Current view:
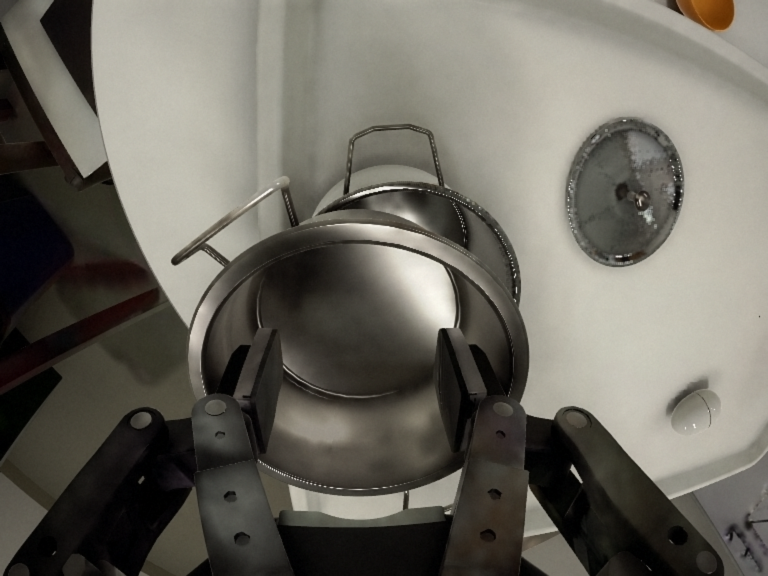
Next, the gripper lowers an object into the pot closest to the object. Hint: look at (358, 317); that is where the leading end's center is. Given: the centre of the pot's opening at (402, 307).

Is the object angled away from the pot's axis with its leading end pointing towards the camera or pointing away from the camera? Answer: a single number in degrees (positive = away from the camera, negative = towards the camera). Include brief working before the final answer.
Leading end at (358, 317)
50 mm back along its center line: (357, 408)
If it were straight, that would be at (359, 409)
The difference has a component of 1.8 px towards the camera
At about 2.65 px/mm, that's 1.8 / 2.65 = 0.7 mm
Its rear end leans asin(0.7 / 50) = 1° that way, so its leading end points away from the camera
Answer: +1
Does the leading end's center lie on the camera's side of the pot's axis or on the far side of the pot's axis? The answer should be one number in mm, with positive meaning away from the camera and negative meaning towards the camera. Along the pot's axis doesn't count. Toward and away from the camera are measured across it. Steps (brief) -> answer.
Leading end at (358, 317), pot at (402, 307)
Gap along the axis ≈ 2.8 mm
Pushed straight in, it lands at (358, 314)
Its miss has a component of 1.7 px away from the camera
Scale that way ≈ 2.27 px/mm
Offset = 1.7 / 2.27 = 0.7 mm
Answer: +0.7
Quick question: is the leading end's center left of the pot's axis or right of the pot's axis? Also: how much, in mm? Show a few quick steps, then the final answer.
Leading end at (358, 317), pot at (402, 307)
Gap along the axis ≈ 2.8 mm
Pushed straight in, it lands at (358, 314)
Its miss has a component of 44.8 px left
Scale that way ≈ 2.61 px/mm
Offset = 44.8 / 2.61 = 17.2 mm
Answer: 17.2 mm left
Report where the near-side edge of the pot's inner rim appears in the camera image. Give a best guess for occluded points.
(393, 191)
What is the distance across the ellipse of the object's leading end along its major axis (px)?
214
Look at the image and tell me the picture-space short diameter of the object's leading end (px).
188
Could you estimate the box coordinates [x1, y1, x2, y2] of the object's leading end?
[251, 211, 465, 399]
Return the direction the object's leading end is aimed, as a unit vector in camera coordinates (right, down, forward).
[-0.05, -0.43, 0.90]
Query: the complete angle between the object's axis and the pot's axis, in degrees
1
